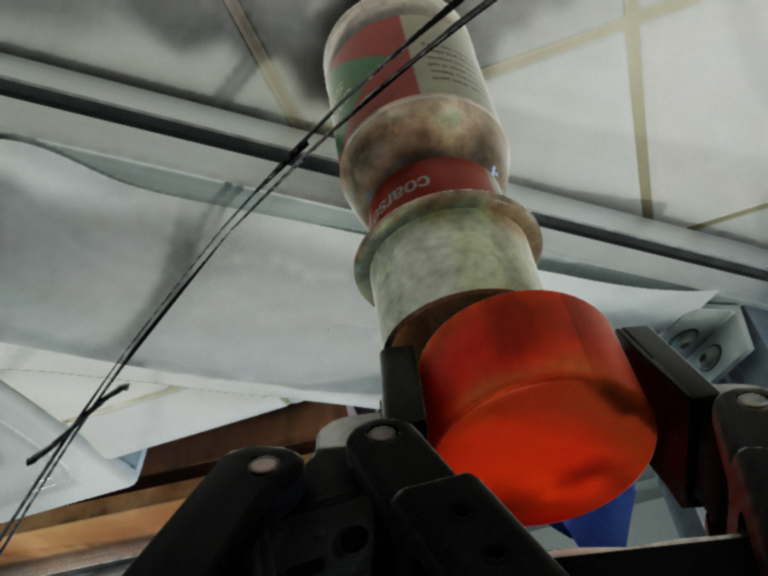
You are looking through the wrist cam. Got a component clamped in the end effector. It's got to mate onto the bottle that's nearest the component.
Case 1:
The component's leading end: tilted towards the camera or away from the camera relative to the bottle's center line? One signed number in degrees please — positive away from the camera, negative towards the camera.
+13
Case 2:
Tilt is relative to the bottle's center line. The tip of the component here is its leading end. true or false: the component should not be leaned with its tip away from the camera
true
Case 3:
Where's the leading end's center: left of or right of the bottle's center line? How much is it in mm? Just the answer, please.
Right, 8.3 mm
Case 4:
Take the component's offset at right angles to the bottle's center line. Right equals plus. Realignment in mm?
-8.3 mm
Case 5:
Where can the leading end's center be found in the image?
(516, 368)
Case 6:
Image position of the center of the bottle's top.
(469, 344)
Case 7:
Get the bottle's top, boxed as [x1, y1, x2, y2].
[382, 288, 555, 392]
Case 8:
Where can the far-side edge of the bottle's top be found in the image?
(483, 388)
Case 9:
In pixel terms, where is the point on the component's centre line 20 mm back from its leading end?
(539, 441)
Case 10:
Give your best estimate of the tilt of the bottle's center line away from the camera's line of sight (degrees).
56°
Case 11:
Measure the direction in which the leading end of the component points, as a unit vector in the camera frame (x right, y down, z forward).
[-0.08, -0.62, 0.78]
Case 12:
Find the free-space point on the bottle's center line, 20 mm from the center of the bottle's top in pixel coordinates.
(490, 425)
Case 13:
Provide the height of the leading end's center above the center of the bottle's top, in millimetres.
7.5 mm
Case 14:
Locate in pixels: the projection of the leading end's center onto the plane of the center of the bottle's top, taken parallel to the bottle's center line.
(508, 339)
